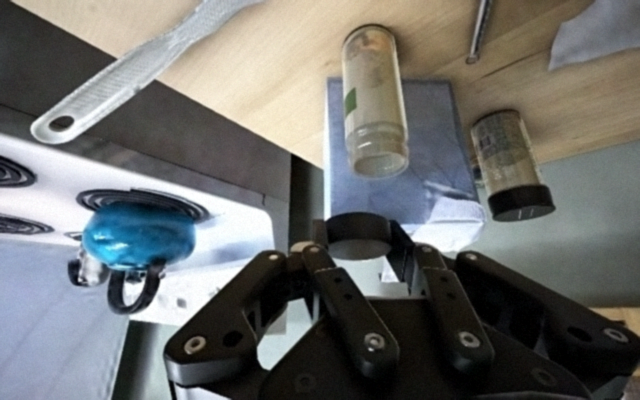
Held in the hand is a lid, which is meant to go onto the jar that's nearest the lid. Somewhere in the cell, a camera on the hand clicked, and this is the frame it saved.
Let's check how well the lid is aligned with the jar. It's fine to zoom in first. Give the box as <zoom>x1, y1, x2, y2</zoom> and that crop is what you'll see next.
<zoom>270, 110, 430, 270</zoom>
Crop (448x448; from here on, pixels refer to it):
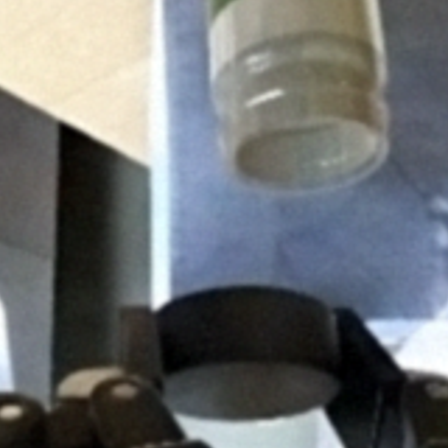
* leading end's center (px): [239, 326]
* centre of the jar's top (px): [304, 160]
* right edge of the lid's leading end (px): [335, 320]
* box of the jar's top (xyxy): [223, 118, 388, 195]
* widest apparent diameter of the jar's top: 167 px
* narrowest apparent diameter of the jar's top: 75 px
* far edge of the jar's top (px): [303, 194]
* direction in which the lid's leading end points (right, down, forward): [0.01, -0.87, 0.49]
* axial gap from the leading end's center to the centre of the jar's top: 0.035 m
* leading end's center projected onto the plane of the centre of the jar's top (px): [231, 183]

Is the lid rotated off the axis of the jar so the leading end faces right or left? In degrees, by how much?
left, 0.6 degrees

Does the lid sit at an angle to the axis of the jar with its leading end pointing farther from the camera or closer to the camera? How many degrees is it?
farther, 8.4 degrees

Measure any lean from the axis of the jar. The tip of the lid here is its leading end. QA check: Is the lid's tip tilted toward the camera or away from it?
The tip is tilted 8.4° away from the camera.

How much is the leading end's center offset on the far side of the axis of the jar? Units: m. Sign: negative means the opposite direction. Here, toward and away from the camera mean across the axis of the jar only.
0.008

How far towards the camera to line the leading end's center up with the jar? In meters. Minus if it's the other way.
0.008
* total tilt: 8.4 degrees
